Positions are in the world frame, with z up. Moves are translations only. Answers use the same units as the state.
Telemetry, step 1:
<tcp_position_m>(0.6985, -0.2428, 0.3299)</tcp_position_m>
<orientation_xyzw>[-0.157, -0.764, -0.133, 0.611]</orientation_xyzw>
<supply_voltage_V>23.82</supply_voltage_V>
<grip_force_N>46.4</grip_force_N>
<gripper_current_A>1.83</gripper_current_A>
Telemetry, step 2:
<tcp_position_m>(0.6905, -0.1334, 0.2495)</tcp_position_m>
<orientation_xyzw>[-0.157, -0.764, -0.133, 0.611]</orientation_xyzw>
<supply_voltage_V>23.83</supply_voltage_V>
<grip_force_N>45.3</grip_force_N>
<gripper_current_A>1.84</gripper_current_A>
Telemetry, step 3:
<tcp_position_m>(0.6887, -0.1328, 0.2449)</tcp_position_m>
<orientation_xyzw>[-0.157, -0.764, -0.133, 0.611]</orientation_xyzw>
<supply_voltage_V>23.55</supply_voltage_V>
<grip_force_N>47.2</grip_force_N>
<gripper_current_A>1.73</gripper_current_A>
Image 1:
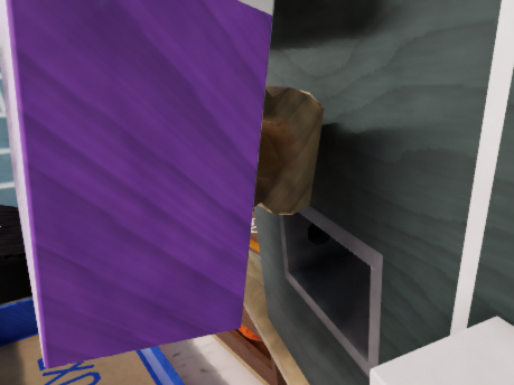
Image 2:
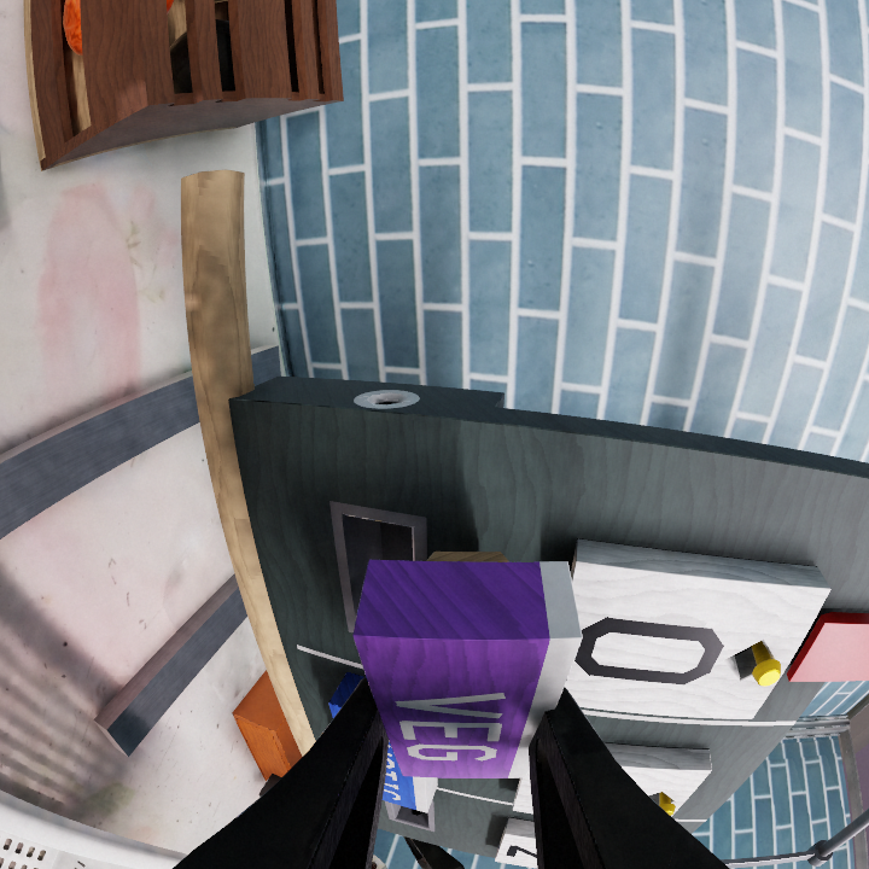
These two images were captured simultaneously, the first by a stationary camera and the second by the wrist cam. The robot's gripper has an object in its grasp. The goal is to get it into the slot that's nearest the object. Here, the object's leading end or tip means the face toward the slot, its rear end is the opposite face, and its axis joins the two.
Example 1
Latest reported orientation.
[-0.157, -0.764, -0.133, 0.611]
